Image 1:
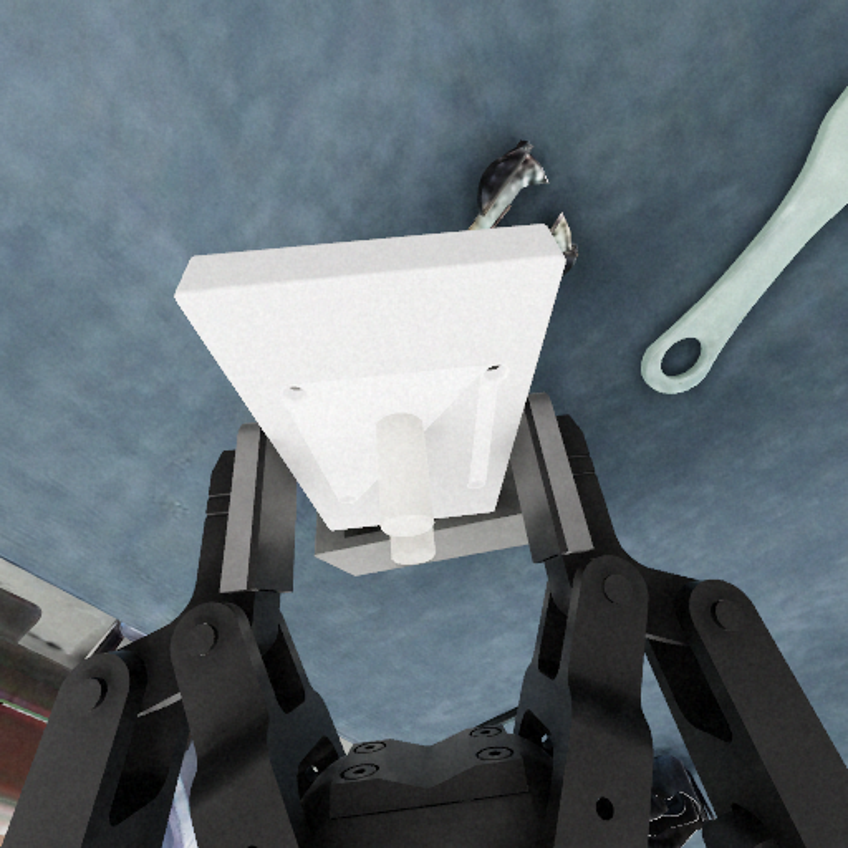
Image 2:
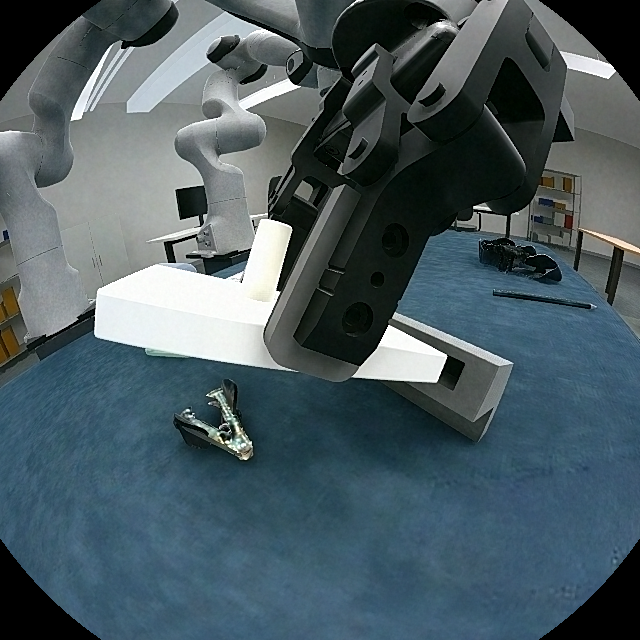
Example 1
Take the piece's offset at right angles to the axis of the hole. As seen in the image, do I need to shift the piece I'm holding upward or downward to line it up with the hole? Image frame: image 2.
downward

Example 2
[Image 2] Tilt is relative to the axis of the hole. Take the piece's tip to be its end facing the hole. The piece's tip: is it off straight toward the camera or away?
Toward, by 13.8°.

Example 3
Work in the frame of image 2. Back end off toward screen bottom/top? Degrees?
Toward screen top, 4.0°

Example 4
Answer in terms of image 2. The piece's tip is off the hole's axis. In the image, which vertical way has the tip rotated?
Down
